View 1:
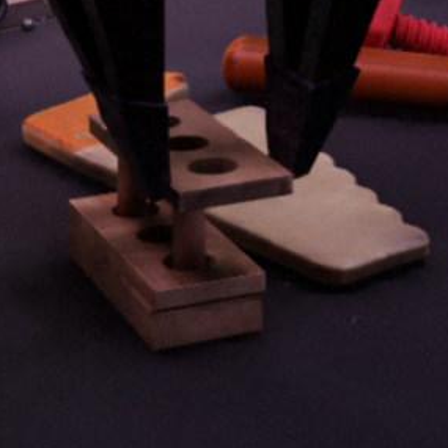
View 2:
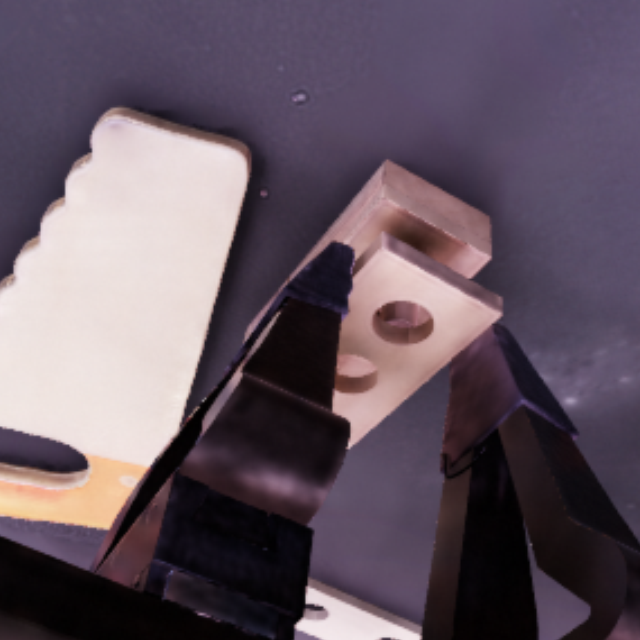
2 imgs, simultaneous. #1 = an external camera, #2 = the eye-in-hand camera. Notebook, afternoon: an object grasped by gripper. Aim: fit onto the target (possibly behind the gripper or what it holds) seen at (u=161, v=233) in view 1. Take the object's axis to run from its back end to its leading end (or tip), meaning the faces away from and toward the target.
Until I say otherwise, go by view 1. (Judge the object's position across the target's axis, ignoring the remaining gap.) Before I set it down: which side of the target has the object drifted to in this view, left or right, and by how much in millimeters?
Right, 7 millimeters

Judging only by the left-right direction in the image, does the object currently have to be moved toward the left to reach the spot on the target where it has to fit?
Yes

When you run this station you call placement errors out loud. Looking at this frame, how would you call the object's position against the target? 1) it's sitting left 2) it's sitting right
2

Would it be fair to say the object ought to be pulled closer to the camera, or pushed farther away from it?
pushed

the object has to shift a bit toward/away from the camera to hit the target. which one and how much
away, 6 mm
